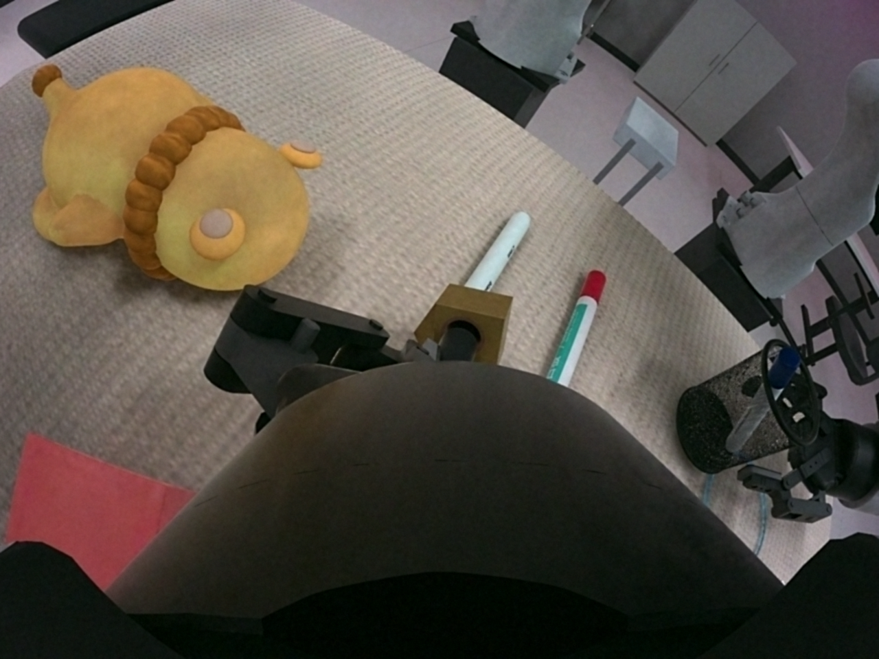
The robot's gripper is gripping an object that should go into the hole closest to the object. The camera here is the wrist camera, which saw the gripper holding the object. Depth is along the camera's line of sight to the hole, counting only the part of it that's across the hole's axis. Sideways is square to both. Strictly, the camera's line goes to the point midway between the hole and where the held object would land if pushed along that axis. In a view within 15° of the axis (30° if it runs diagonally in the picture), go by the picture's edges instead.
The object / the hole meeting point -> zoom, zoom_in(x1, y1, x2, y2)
zoom_in(400, 280, 500, 380)
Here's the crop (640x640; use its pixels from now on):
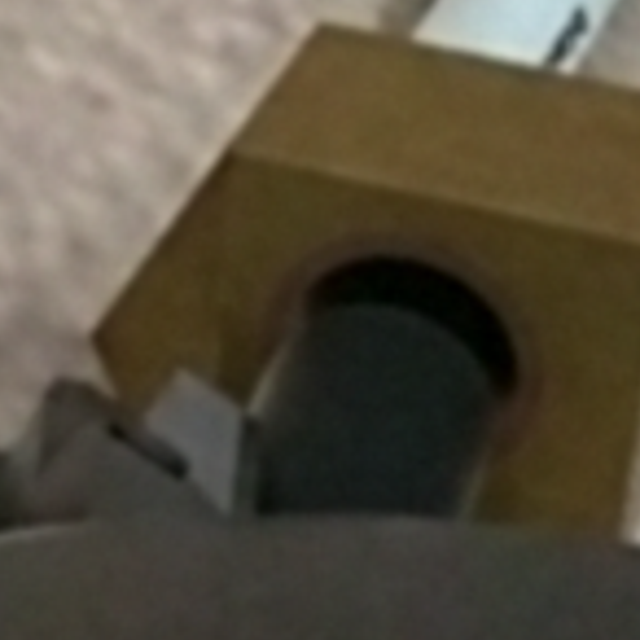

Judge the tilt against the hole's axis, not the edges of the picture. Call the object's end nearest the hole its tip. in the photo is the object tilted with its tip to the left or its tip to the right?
left
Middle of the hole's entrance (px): (401, 361)
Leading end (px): (384, 399)
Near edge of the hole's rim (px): (448, 271)
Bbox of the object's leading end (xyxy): [271, 298, 497, 495]
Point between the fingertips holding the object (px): (271, 627)
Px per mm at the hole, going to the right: 13.1
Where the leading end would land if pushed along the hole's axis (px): (402, 364)
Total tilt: 3.4°
